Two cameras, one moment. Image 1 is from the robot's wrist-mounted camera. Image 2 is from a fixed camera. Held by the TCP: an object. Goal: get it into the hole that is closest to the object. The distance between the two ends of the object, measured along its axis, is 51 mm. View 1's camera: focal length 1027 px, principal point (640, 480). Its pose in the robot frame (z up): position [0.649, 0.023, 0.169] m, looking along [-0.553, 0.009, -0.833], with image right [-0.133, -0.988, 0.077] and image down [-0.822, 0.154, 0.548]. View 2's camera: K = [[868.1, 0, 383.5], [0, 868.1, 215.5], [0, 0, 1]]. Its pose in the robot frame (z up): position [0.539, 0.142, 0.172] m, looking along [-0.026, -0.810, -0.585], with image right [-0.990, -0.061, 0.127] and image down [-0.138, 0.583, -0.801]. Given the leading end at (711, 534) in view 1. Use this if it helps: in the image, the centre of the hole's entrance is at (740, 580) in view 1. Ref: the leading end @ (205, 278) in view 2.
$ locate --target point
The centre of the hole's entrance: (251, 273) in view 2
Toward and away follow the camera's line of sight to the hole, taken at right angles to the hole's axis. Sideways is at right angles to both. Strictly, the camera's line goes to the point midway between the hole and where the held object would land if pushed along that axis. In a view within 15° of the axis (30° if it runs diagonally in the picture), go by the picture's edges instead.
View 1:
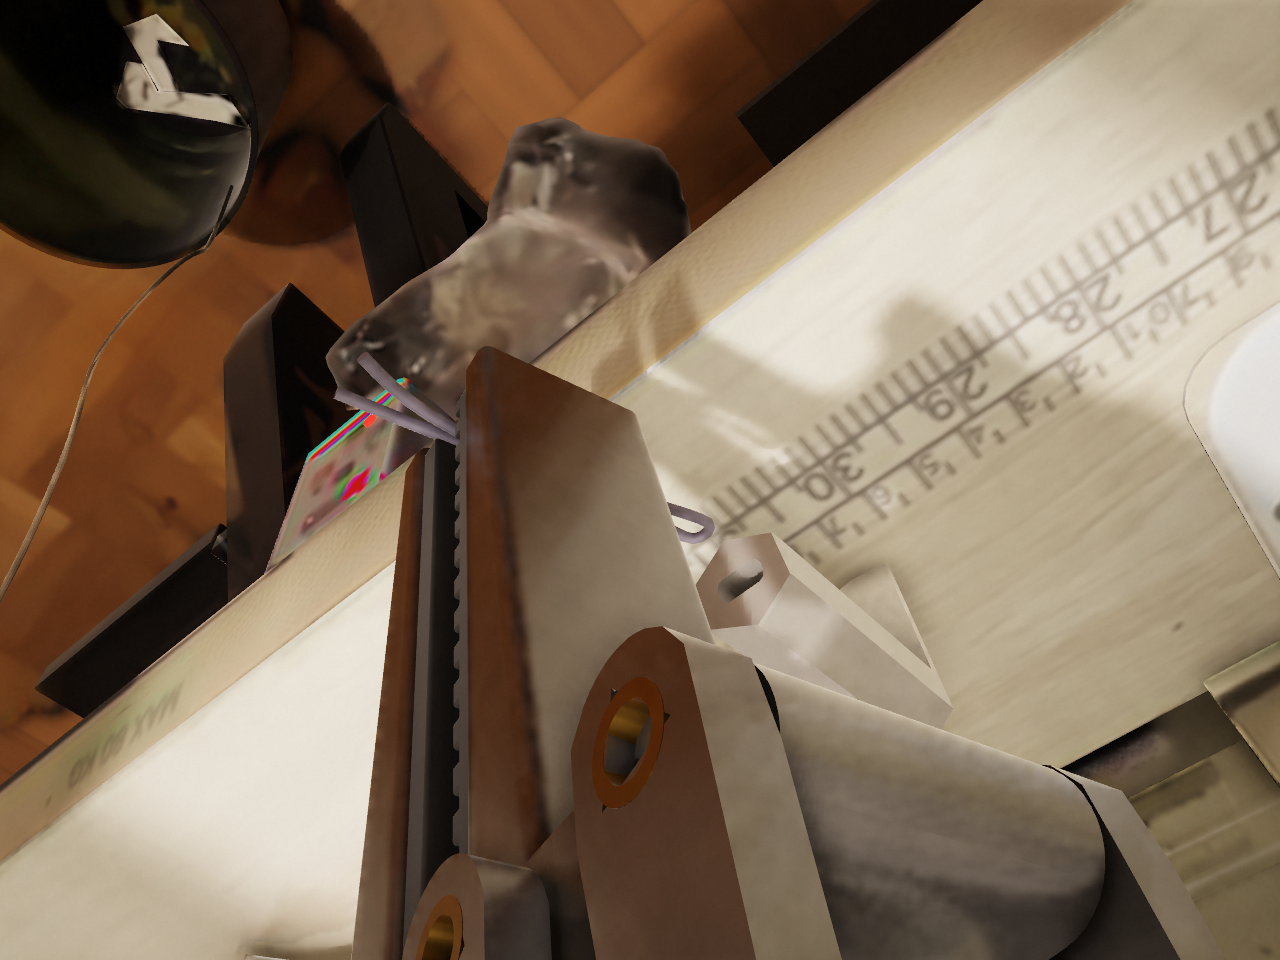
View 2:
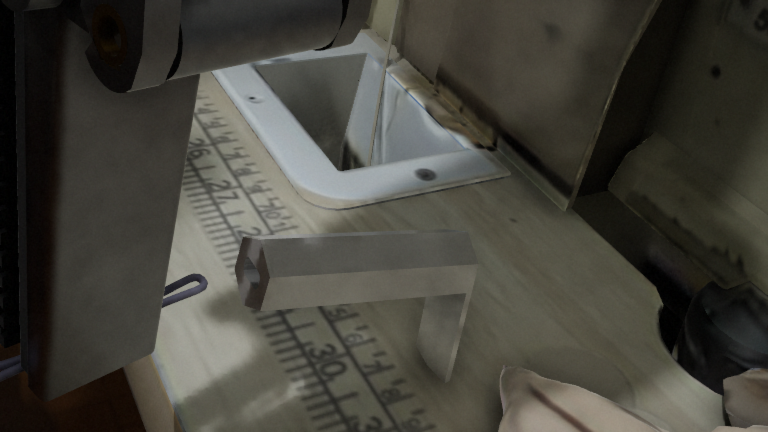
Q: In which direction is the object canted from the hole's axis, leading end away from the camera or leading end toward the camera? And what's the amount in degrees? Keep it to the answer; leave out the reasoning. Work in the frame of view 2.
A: Away, 11°
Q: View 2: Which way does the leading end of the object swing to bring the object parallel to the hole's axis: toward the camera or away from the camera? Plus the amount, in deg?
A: Toward, 11°
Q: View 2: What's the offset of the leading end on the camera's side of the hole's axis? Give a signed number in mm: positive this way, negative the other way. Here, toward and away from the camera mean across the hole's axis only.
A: -3
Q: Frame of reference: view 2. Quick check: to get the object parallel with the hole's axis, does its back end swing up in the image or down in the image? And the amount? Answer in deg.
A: Up, 18°
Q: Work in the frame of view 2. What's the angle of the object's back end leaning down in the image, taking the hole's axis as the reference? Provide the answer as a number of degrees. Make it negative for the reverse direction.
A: 18
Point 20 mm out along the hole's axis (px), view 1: (651, 512)
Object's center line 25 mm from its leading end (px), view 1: (543, 467)
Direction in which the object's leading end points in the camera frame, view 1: [0.85, 0.35, 0.40]
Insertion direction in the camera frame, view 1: [0.61, 0.49, 0.63]
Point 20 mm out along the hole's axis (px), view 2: (151, 279)
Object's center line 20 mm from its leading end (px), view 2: (114, 319)
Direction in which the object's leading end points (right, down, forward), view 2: [0.65, -0.31, 0.69]
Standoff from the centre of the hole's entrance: 8 mm
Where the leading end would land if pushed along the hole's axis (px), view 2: (245, 276)
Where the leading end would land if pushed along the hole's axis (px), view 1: (746, 562)
